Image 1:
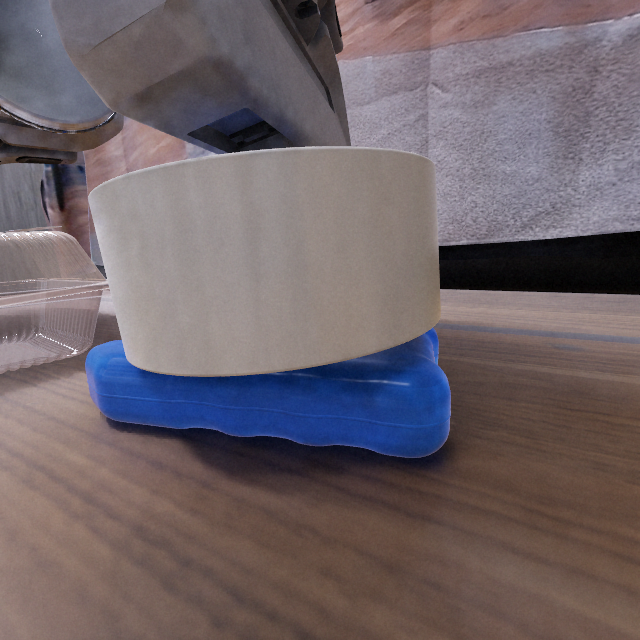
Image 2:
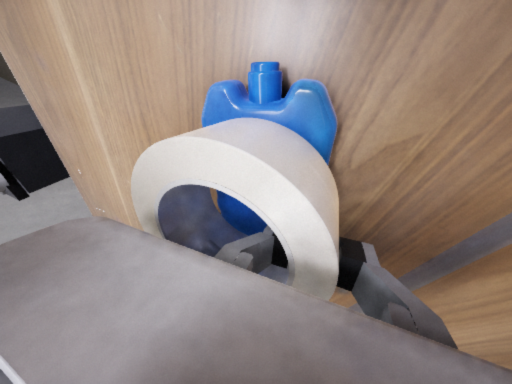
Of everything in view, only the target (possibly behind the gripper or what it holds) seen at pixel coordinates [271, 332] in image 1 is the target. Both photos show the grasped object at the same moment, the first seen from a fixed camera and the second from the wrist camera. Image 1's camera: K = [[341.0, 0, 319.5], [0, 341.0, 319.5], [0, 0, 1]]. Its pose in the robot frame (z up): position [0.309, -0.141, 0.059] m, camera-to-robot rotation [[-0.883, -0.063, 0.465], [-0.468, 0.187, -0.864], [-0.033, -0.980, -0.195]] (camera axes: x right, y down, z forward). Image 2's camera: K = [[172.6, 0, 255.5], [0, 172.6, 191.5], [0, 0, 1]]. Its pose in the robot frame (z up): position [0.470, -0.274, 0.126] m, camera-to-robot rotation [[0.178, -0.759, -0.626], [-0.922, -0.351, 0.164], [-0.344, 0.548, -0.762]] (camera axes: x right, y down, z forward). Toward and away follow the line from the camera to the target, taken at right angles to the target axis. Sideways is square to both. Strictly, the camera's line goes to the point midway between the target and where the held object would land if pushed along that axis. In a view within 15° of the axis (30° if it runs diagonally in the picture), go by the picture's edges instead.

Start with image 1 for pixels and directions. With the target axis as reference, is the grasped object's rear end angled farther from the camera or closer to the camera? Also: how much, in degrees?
0°
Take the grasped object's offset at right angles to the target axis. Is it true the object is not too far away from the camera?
Yes
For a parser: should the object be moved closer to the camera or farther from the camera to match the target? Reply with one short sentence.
It should be moved farther from the camera.
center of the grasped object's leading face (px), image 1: (288,321)
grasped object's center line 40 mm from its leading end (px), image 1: (274,219)
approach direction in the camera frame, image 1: [0.03, 0.98, 0.19]
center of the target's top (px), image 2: (259,187)
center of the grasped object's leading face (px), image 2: (253,200)
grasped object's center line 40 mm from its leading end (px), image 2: (225,237)
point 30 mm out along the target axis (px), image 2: (242,213)
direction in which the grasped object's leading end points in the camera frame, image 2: [0.38, -0.48, 0.79]
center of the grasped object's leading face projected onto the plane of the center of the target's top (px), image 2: (255,196)
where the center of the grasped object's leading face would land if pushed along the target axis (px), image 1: (289,335)
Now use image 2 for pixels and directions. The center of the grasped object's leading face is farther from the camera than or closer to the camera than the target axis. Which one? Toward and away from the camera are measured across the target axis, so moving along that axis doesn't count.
farther
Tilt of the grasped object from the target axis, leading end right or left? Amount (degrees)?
right, 4°
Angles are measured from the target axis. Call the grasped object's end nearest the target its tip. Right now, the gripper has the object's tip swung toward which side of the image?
Right
